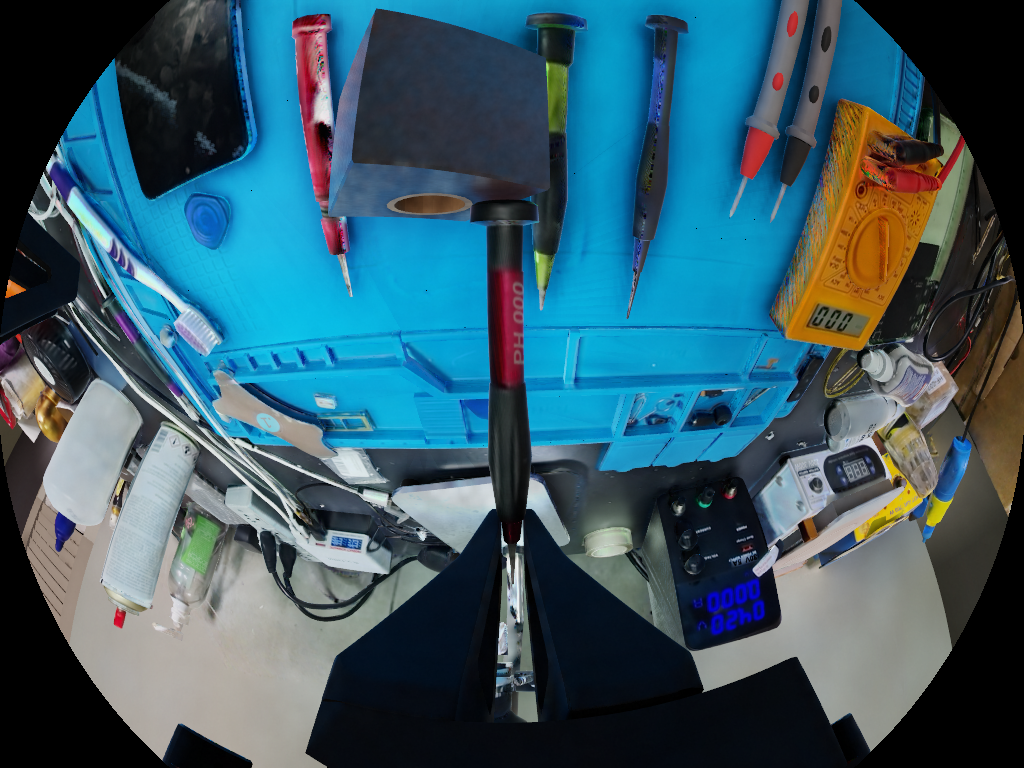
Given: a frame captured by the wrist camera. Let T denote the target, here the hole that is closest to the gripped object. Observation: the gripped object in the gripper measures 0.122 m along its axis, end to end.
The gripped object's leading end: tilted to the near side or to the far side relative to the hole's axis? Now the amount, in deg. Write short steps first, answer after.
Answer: Leading end at (504, 202)
50 mm back along its center line: (508, 414)
If it were straight, that would be at (505, 427)
The difference has a component of 11.2 px to the far side
At about 1.49 px/mm, that's 11.2 / 1.49 = 7.5 mm
Its back end leans asin(7.5 / 50) = 9° that way, so its leading end points to the near side
Answer: 9 degrees to the near side
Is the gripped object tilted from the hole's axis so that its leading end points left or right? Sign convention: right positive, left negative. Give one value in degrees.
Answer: -2
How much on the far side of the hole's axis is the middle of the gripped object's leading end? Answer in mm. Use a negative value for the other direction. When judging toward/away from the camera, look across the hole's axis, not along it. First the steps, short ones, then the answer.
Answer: Leading end at (504, 202), hole at (429, 205)
Gap along the axis ≈ 1.8 mm
Pushed straight in, it lands at (504, 195)
Its miss has a component of 9.5 px to the near side
Scale that way ≈ 1.18 px/mm
Offset = 9.5 / 1.18 = 8.1 mm
Answer: -8.1
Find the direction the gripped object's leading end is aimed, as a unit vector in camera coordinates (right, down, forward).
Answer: [-0.02, -0.92, -0.39]
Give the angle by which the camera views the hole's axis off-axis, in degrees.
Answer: 75
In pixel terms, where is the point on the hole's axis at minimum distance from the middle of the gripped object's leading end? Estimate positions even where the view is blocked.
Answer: (429, 212)
